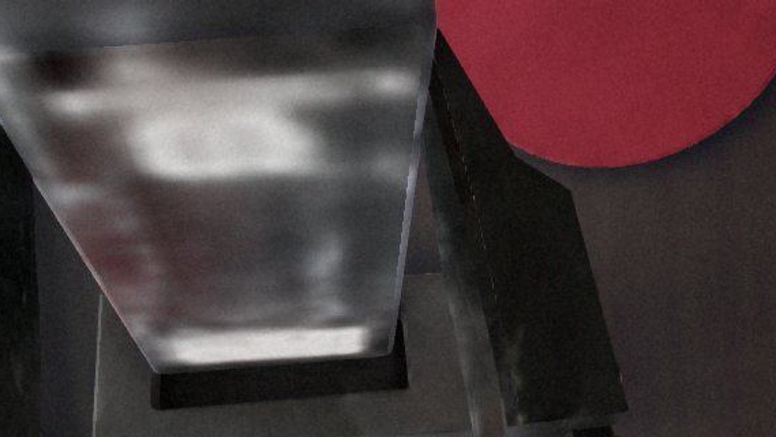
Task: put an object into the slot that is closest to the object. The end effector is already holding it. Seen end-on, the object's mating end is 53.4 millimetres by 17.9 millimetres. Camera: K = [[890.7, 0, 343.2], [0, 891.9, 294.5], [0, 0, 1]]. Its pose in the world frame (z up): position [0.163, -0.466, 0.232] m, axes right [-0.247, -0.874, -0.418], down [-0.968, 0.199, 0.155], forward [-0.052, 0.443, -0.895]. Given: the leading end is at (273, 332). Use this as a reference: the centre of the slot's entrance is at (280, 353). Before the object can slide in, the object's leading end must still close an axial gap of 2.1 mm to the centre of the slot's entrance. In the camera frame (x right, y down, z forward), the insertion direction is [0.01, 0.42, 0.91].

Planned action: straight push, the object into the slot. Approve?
Not yet. Move the object 4.6 mm to the near side. Then push it straight in.
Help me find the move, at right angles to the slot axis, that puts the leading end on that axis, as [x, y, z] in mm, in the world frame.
[-4.2, -1.5, 1.6]
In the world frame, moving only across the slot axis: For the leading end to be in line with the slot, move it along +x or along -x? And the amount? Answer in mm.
-x, 4.2 mm
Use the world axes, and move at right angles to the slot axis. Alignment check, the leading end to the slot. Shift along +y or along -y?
-y
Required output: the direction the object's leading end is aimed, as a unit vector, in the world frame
[-0.43, 0.48, -0.76]
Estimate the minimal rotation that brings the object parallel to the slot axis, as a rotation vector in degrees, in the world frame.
[0, 1, 1]
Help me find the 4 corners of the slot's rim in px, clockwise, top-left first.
(152, 315), (404, 299), (413, 393), (150, 410)
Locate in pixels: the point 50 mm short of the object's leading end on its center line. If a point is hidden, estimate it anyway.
(251, 230)
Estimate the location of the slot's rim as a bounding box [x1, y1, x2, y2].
[150, 299, 413, 410]
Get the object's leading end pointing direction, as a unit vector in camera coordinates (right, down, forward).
[0.00, 0.40, 0.92]
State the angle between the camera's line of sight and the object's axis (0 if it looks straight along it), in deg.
21 deg
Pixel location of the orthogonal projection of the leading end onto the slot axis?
(279, 350)
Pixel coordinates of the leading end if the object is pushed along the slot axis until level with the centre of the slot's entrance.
(273, 335)
